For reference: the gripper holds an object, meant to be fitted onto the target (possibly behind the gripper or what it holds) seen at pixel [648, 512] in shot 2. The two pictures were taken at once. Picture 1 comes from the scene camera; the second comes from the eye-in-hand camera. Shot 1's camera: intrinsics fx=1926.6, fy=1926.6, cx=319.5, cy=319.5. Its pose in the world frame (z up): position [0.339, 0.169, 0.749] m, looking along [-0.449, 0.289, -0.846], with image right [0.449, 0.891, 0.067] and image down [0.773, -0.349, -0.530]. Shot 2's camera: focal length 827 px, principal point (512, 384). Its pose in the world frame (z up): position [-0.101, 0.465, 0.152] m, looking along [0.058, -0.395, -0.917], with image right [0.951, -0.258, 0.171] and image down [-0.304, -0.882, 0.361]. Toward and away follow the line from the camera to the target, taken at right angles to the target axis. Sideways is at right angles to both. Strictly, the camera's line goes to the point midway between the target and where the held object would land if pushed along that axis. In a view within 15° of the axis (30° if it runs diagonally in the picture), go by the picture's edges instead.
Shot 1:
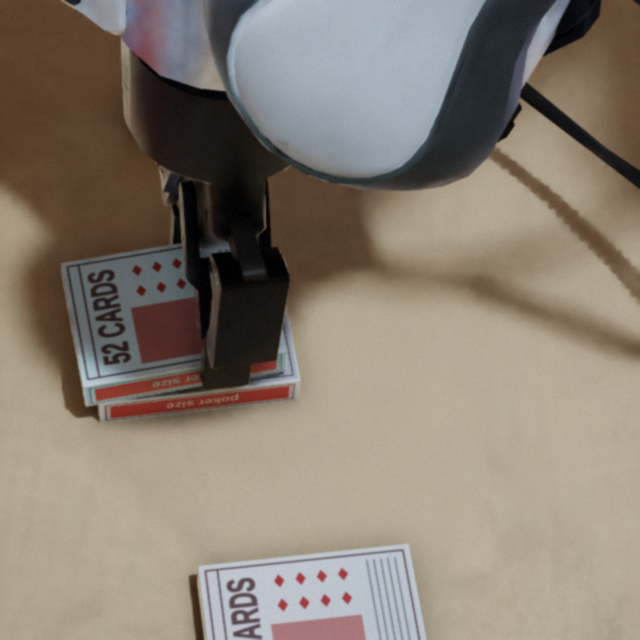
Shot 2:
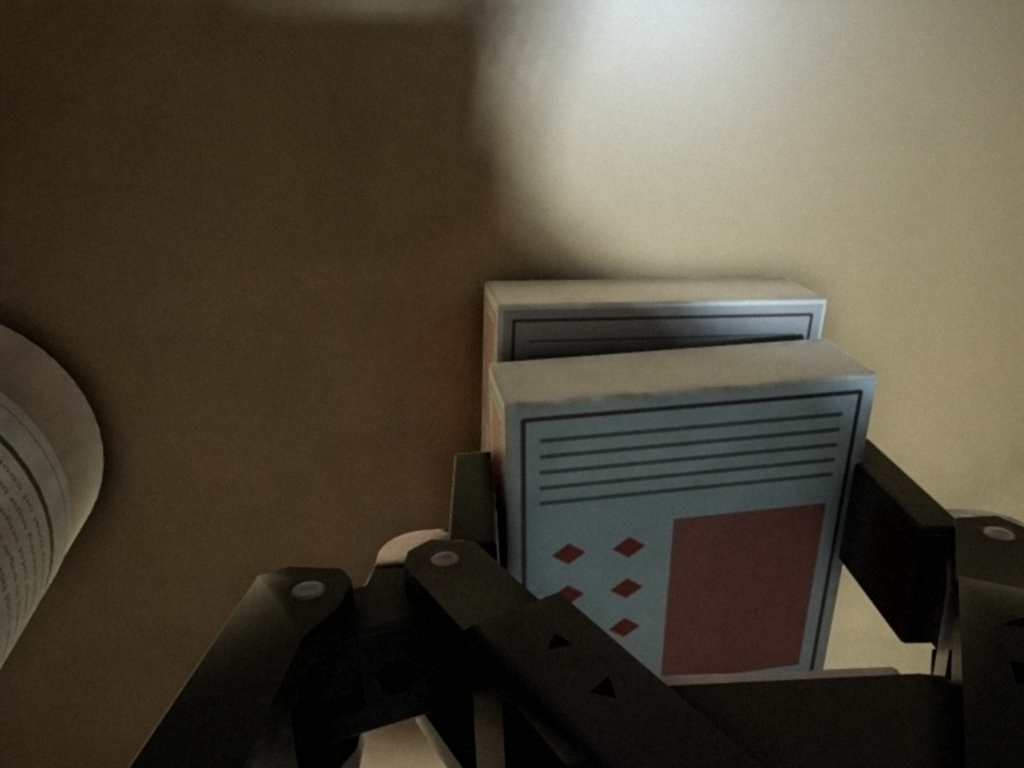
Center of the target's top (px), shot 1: (190, 329)
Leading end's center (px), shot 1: (173, 327)
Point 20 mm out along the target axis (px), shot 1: (190, 305)
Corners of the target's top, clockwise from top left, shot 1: (81, 279), (278, 258), (301, 380), (97, 404)
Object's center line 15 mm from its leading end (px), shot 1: (172, 309)
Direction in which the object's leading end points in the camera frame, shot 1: [-0.02, 0.53, 0.85]
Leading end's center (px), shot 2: (648, 551)
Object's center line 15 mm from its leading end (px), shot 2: (673, 597)
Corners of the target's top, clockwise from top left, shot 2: (496, 303), (831, 297), (765, 673), (486, 701)
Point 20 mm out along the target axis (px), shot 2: (683, 566)
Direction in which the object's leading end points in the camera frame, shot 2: [-0.17, -0.40, 0.90]
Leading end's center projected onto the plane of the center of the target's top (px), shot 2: (644, 543)
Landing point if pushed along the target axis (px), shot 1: (173, 331)
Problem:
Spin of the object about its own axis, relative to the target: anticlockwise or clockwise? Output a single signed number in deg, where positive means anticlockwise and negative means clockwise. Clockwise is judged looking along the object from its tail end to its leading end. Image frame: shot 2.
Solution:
3
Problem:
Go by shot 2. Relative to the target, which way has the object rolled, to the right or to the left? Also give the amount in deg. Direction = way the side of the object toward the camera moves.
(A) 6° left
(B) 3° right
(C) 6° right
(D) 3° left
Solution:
D
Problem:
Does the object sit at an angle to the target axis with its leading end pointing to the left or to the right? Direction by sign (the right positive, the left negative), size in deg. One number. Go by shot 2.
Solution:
1
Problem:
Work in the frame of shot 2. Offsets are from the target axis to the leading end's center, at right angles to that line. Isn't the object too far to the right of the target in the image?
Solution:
No
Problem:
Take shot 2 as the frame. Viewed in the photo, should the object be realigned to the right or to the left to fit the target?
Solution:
Right
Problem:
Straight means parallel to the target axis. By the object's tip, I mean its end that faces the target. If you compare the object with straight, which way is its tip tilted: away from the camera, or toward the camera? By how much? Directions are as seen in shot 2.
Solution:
Toward the camera, 2 degrees
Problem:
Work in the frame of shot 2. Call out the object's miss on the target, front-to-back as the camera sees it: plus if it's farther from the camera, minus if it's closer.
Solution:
+6.2 mm
